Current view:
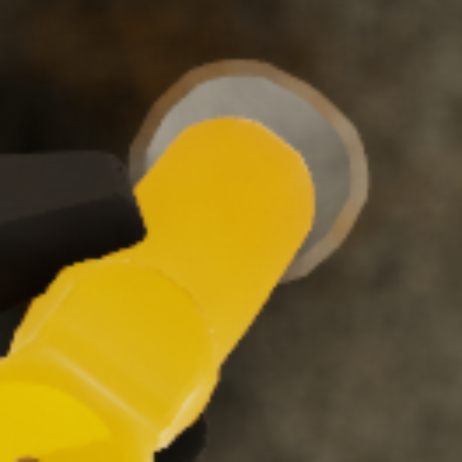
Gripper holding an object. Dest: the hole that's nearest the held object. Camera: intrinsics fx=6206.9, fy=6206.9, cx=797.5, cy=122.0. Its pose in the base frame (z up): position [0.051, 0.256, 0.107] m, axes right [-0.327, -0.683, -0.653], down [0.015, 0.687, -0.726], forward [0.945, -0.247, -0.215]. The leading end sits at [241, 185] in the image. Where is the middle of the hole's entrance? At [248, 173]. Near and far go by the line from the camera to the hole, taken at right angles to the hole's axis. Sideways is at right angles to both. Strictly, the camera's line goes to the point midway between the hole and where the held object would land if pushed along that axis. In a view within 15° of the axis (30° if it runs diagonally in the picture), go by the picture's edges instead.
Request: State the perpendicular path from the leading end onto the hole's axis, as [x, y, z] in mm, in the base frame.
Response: [-0.1, -0.2, 0.0]

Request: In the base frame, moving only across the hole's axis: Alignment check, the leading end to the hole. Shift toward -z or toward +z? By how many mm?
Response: 0.0 mm

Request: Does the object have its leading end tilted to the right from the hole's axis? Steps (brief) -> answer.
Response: Leading end at [241, 185]
30 mm back along its center line: [124, 348]
If it were straight, that would be at [153, 364]
The difference has a component of 32.8 px to the left
At about 16.0 px/mm, that's 32.8 / 16.0 = 2.0 mm
Its tail end leans asin(2.0 / 30) = 4° that way, so its leading end points to the right
Final answer: Yes

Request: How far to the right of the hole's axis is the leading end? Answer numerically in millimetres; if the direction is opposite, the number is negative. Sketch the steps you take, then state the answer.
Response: Leading end at [241, 185], hole at [248, 173]
Gap along the axis ≈ 1.8 mm
Pushed straight in, it lands at [246, 175]
Its miss has a component of 0.8 px to the left
Scale that way ≈ 14.87 px/mm
Offset = 0.8 / 14.87 = 0.1 mm
Final answer: -0.1

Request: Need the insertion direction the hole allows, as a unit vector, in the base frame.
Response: [0.84, -0.55, 0.00]

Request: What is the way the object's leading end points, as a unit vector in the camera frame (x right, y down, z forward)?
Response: [0.16, -0.33, 0.93]
